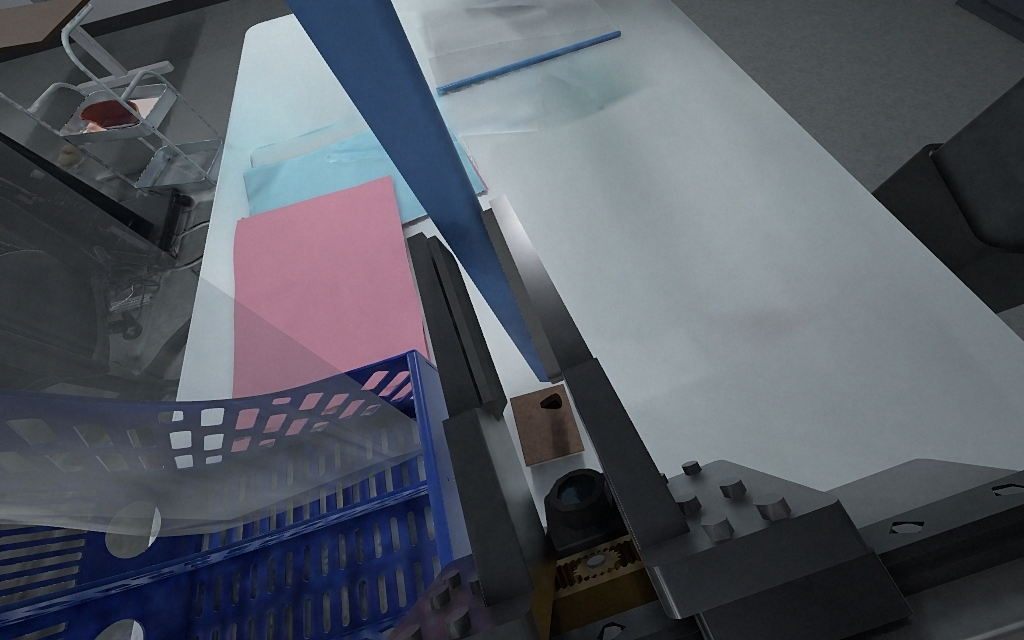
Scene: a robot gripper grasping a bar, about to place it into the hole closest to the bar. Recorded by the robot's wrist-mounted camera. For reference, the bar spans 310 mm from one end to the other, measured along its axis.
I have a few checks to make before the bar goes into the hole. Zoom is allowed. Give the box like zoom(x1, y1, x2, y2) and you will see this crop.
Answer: zoom(500, 360, 600, 460)
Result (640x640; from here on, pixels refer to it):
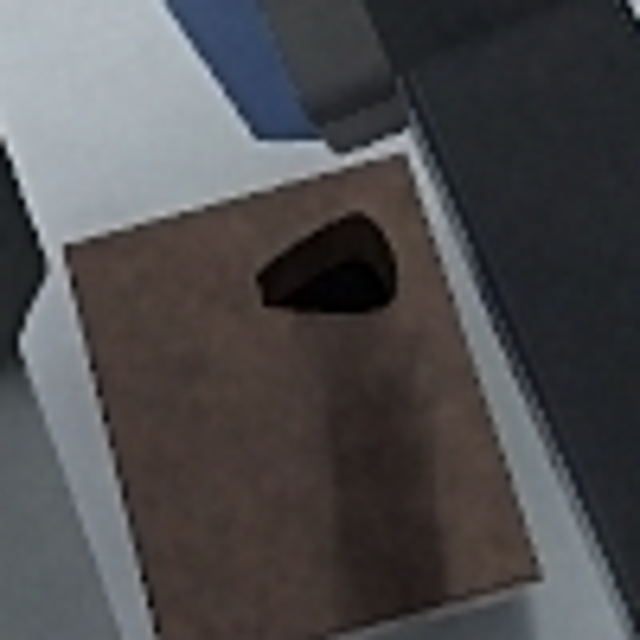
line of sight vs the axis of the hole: 11°
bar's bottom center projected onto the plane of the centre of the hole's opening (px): [308, 173]
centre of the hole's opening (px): [326, 271]

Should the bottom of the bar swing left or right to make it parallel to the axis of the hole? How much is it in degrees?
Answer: left, 6°

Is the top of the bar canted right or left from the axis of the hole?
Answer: left
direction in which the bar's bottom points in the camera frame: [0.22, 0.39, 0.89]
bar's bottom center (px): [304, 114]

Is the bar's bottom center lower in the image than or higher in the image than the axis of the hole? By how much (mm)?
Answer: higher, 12.8 mm

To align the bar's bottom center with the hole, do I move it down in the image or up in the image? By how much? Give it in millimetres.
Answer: down, 12.8 mm
